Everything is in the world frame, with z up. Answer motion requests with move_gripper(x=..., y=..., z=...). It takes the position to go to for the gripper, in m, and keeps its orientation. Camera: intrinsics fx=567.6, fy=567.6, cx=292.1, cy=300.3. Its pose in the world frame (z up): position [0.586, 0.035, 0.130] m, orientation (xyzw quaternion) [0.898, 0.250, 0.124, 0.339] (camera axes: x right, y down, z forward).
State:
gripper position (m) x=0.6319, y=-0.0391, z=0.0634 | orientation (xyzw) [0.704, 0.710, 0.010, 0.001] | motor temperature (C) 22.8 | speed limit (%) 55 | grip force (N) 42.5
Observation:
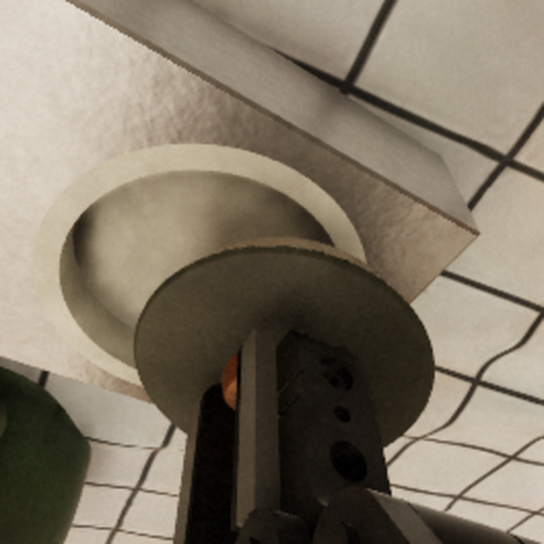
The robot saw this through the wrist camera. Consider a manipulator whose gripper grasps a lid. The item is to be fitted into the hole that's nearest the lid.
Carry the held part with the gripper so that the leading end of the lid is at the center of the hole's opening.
move_gripper(x=0.6138, y=-0.0440, z=0.0549)

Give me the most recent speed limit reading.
55%
